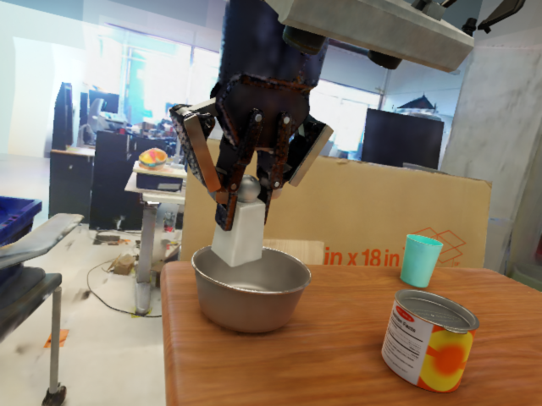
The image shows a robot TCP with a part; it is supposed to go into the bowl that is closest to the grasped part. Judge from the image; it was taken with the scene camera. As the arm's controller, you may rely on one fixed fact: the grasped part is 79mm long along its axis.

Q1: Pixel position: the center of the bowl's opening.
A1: (252, 263)
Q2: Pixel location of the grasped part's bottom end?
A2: (236, 254)
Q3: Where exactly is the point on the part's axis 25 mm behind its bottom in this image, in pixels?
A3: (239, 230)
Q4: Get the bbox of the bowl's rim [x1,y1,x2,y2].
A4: [194, 243, 309, 290]
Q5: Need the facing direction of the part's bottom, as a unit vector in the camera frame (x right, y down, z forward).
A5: [-0.16, 0.92, 0.36]
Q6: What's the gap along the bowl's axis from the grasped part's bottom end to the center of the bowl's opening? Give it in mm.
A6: 11.5 mm
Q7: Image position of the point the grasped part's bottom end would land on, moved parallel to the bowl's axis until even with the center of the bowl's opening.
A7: (234, 265)
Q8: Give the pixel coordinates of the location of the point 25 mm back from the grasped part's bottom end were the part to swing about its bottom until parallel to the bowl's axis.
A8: (239, 229)
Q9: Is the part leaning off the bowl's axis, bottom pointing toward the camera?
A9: No
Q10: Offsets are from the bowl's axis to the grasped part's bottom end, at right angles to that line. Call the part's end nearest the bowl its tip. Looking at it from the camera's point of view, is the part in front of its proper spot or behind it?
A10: front
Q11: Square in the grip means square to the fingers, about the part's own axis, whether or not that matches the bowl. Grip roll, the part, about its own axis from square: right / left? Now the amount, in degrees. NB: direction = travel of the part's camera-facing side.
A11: Right, 8°
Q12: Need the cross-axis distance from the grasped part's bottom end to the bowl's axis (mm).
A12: 21.1 mm
